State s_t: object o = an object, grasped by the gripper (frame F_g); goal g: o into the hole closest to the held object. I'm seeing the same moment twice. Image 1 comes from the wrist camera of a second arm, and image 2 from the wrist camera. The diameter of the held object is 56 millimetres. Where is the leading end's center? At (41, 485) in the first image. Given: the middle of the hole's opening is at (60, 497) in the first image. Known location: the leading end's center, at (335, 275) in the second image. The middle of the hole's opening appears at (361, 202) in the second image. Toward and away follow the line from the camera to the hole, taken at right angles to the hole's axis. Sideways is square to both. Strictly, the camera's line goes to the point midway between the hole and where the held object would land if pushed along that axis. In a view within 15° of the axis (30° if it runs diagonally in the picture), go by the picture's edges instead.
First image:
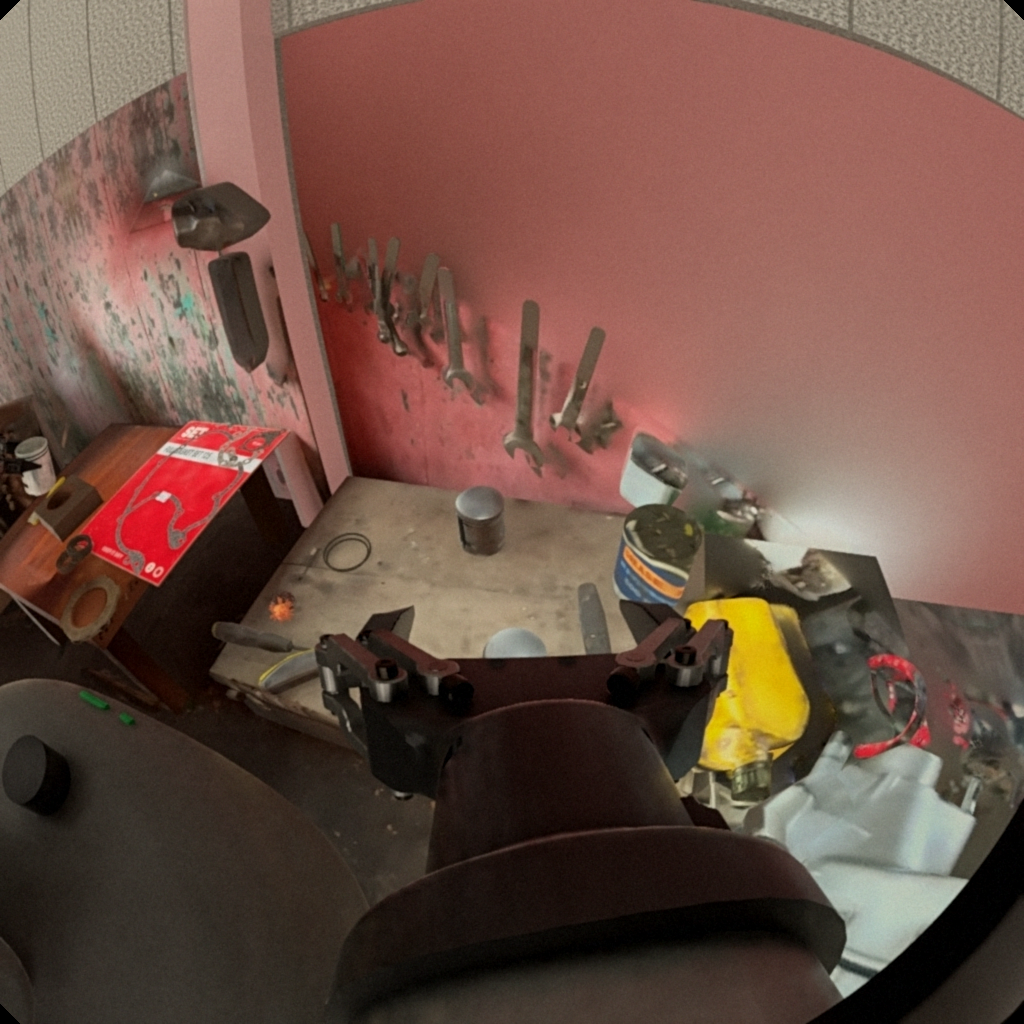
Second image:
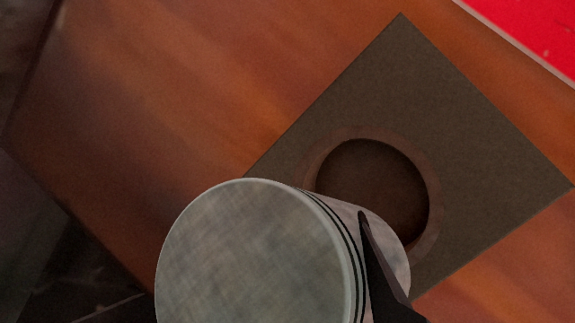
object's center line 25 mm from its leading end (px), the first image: (37, 471)
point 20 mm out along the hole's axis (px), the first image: (53, 487)
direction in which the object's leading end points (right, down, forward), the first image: [-0.23, 0.81, 0.53]
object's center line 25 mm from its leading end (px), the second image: (310, 279)
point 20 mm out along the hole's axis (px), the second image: (349, 213)
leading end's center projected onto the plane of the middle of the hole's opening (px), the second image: (357, 250)
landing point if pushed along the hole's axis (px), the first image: (50, 501)
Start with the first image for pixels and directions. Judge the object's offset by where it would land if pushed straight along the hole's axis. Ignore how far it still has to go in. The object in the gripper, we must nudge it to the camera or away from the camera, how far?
To the camera, 14.0 mm.
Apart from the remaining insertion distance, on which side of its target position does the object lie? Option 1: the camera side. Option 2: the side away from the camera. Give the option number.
2
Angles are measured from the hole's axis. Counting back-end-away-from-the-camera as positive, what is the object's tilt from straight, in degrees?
-8 degrees
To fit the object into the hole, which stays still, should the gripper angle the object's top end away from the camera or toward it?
Angle the top end 8 degrees away from the camera.
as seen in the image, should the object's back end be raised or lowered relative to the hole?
it should be lowered.
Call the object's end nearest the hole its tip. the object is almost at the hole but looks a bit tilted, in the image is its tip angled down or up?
its tip is angled down.
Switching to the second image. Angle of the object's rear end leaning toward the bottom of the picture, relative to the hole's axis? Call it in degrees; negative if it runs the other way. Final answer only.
-17
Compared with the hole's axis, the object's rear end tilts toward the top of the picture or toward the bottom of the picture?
up
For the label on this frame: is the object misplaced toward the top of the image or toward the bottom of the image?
Bottom
